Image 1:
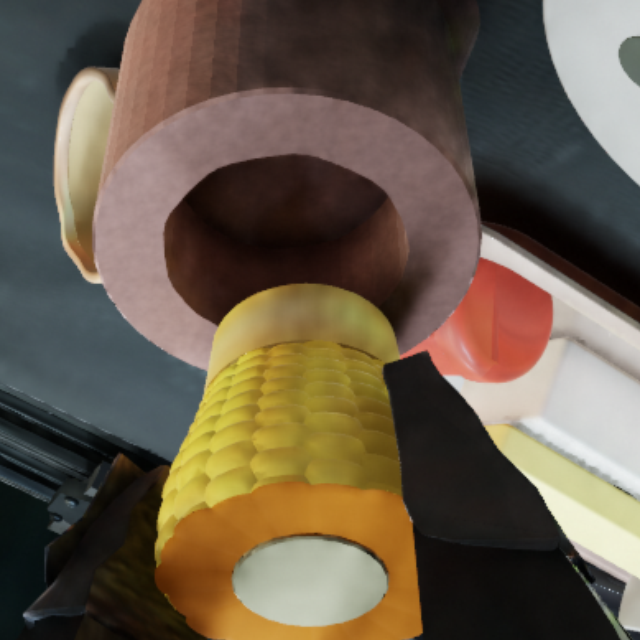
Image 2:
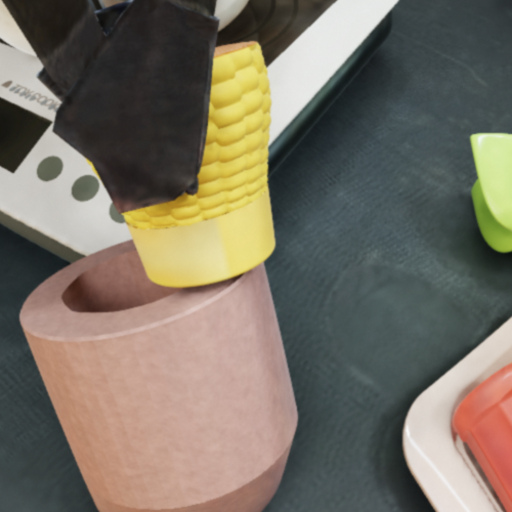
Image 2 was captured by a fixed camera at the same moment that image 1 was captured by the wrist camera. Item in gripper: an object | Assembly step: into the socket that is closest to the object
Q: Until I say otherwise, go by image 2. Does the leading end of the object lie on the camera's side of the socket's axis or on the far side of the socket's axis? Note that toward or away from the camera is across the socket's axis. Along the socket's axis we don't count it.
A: camera's side
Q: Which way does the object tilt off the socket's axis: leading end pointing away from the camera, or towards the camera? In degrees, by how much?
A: 1° towards
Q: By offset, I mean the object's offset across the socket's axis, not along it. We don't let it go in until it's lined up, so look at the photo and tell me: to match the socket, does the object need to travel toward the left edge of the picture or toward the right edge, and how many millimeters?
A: Toward the left edge, 15.3 mm
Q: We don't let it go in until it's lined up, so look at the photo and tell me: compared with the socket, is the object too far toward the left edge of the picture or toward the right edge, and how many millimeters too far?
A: Toward the right edge, 15.3 mm
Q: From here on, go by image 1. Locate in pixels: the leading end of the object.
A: (303, 347)
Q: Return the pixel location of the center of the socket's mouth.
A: (284, 253)
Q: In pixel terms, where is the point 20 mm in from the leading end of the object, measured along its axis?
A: (306, 457)
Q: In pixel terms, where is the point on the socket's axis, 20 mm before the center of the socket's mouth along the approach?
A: (282, 361)
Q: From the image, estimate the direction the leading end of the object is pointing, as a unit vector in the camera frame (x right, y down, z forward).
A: [0.05, -0.70, 0.71]
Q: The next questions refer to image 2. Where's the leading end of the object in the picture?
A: (211, 259)
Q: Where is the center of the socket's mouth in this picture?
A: (137, 275)
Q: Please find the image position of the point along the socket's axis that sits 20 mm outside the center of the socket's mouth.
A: (108, 185)
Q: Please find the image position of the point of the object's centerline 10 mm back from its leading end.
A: (199, 212)
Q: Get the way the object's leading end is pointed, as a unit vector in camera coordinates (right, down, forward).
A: [0.28, 0.92, 0.27]
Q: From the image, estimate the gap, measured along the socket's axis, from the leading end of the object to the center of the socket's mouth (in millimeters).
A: 1.2
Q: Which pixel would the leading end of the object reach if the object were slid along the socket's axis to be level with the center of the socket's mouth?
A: (213, 265)
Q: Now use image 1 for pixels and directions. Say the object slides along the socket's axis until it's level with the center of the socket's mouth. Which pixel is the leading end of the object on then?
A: (303, 341)
